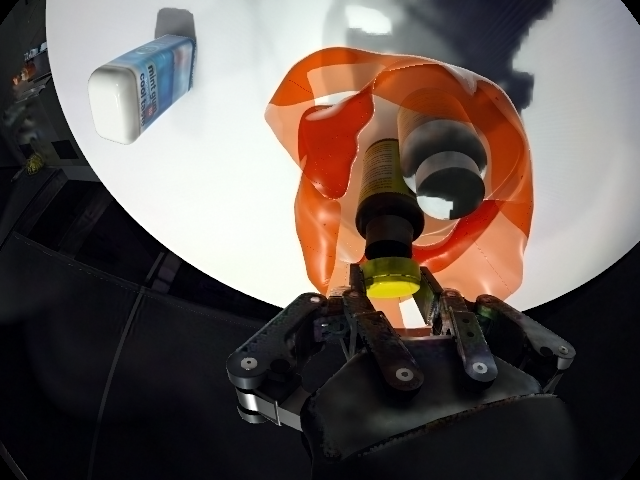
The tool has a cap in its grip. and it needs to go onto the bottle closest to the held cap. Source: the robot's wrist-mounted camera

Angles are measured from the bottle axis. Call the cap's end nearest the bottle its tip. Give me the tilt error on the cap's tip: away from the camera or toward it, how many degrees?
Toward the camera, 12.9°

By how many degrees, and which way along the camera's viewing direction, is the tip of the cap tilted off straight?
12.9° toward the camera

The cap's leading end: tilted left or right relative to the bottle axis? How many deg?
left, 6.0 degrees

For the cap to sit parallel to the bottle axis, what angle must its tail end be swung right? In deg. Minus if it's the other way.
-6.0
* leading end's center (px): (388, 268)
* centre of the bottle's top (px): (388, 254)
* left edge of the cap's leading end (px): (357, 269)
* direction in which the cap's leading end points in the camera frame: [0.05, -0.90, 0.43]
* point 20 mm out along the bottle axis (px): (386, 281)
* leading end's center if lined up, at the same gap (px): (387, 266)
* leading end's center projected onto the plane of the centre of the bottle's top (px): (389, 256)
